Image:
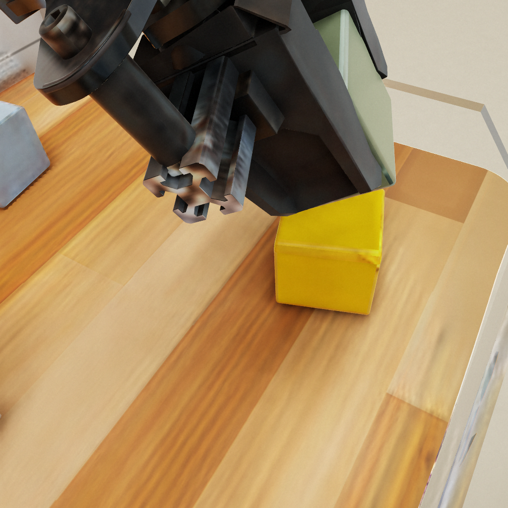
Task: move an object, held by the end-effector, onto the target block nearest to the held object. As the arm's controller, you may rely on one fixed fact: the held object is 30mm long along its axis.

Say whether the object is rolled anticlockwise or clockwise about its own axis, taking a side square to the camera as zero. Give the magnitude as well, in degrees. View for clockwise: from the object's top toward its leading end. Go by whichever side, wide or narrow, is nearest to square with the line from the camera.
Clockwise, 24°
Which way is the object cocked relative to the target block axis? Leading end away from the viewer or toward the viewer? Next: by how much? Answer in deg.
Away, 8°
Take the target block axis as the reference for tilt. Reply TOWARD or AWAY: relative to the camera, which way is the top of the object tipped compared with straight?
TOWARD
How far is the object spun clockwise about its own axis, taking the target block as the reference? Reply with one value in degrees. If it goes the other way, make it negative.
-3
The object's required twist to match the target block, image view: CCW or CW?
CW
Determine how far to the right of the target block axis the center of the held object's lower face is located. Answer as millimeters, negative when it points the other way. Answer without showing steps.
+1
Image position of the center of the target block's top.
[332, 214]
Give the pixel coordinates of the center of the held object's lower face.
[339, 159]
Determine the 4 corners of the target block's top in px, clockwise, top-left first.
[288, 177], [386, 186], [382, 257], [273, 244]
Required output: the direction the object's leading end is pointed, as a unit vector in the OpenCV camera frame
[0.53, 0.51, 0.68]
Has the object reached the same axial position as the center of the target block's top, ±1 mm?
No
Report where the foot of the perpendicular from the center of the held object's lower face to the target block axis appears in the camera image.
[337, 159]
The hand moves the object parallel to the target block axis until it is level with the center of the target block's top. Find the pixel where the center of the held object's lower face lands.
[334, 213]
